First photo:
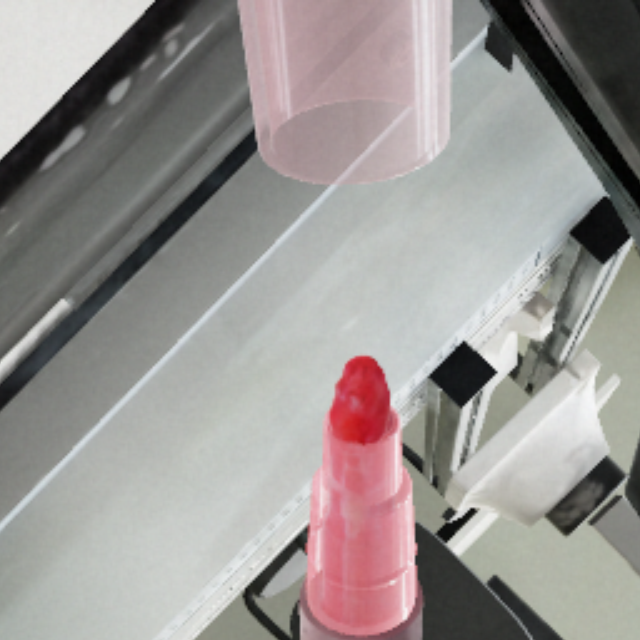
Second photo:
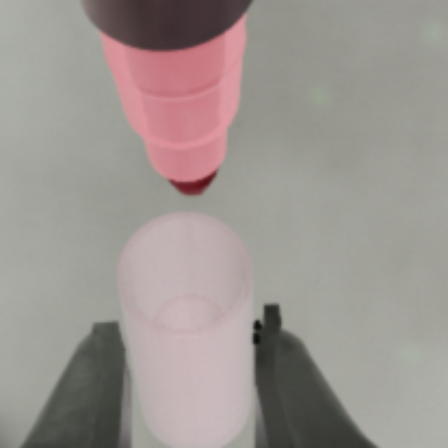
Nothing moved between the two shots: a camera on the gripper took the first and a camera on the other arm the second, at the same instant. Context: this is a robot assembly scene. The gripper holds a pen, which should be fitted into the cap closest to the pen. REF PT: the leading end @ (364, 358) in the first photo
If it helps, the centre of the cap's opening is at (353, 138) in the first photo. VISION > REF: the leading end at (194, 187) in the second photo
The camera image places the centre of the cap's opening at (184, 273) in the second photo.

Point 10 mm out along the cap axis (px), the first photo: (361, 271)
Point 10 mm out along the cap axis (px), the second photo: (180, 228)
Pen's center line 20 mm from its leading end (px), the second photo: (178, 39)
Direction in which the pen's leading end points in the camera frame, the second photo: [0.07, 0.49, 0.87]
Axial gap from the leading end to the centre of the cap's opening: 16.5 mm
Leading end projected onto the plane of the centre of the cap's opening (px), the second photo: (199, 266)
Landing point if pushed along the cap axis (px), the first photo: (350, 149)
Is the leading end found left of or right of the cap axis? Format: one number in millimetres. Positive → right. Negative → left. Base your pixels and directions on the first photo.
-0.2
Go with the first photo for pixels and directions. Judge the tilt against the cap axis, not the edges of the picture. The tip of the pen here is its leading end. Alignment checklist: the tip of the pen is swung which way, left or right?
right
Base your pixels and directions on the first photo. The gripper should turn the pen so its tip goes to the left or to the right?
So the tip goes to the left.
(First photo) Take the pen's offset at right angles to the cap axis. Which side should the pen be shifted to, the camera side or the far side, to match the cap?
The far side, 1.5 mm.
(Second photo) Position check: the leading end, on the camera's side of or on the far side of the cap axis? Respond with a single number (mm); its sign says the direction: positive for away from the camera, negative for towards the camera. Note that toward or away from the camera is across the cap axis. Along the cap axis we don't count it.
+0.6
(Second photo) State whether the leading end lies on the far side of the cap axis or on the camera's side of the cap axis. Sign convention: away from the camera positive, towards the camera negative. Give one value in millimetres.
+0.6
